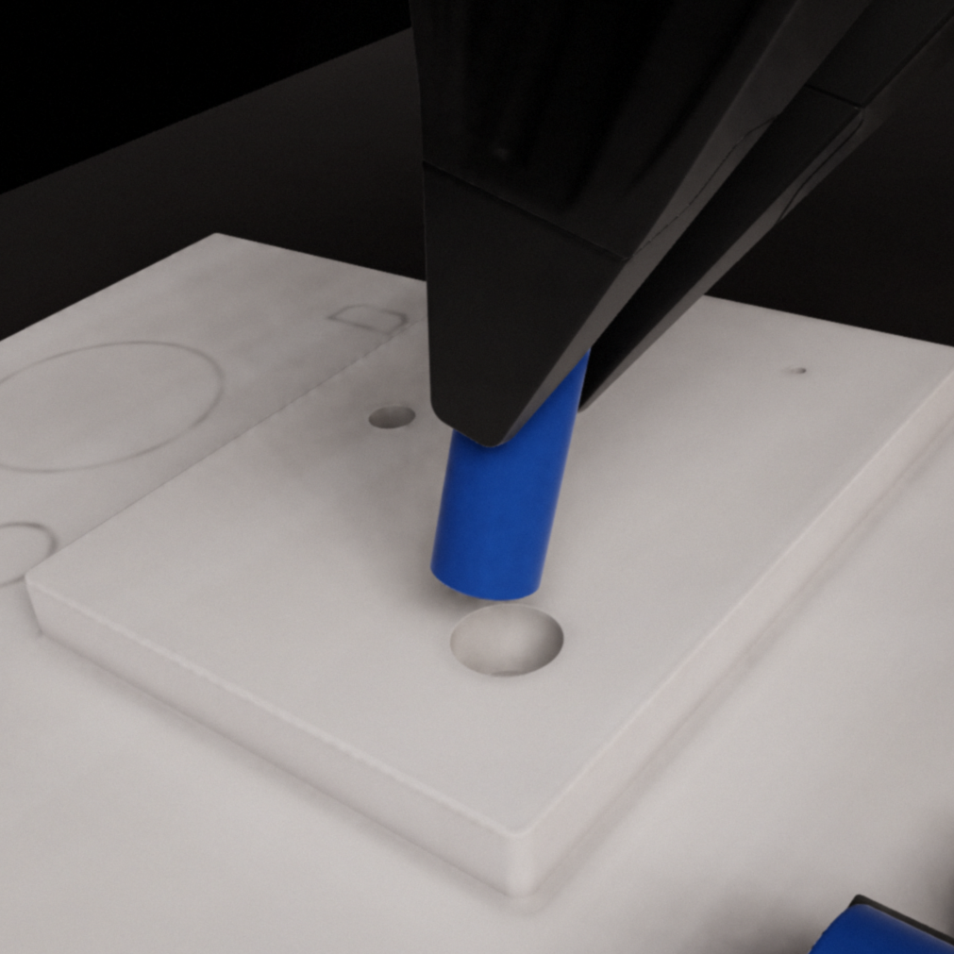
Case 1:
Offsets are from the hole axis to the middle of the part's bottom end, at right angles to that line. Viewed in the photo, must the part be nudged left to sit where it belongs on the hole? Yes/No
No
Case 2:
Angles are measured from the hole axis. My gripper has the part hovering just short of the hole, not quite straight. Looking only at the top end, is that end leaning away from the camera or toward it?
Away from the camera.
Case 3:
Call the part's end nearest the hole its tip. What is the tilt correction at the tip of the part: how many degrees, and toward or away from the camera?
10° away from the camera
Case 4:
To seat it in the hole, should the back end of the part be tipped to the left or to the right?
left
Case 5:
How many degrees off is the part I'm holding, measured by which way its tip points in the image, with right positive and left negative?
-13°
